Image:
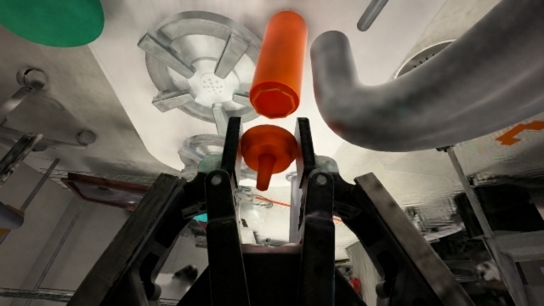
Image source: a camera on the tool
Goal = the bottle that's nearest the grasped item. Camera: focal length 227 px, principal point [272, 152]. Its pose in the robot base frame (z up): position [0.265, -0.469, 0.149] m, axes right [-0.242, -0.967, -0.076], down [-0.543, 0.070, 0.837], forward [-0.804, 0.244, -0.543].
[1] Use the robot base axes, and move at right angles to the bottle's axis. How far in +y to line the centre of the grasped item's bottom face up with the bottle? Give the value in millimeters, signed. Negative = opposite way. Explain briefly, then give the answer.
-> Move right ≈ 0.1 mm, along [-0.31, -0.95, 0.00]
Move away from the camera ≈ -2.7 mm, along [-0.95, 0.31, 0.00]
y: 0.1 × -0.95 + -2.7 × 0.31 = -0.9 mm
=> -0.9
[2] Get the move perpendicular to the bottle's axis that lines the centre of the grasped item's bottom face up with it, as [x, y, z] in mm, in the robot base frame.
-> [2.5, -0.9, 0.0]
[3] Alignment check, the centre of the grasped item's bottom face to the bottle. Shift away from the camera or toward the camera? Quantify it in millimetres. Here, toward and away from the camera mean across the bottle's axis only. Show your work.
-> Leading end at [269, 145], bottle at [273, 105]
Gap along the axis ≈ 31.5 mm
Pushed straight on, it lands at [272, 107]
Its miss has a component of 2.8 px away from the camera
Scale that way ≈ 1.05 px/mm
Offset = 2.8 / 1.05 = 2.7 mm
=> toward, 2.7 mm
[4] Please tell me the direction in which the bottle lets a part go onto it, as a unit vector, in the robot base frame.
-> [0.00, 0.00, -1.00]
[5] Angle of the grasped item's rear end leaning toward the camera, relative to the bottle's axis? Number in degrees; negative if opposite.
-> 10
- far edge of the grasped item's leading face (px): [267, 163]
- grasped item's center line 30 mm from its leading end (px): [265, 186]
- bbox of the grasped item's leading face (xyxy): [240, 123, 297, 164]
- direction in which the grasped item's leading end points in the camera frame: [0.05, -0.73, 0.68]
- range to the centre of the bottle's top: 15.6 cm
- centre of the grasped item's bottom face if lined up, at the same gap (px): [269, 143]
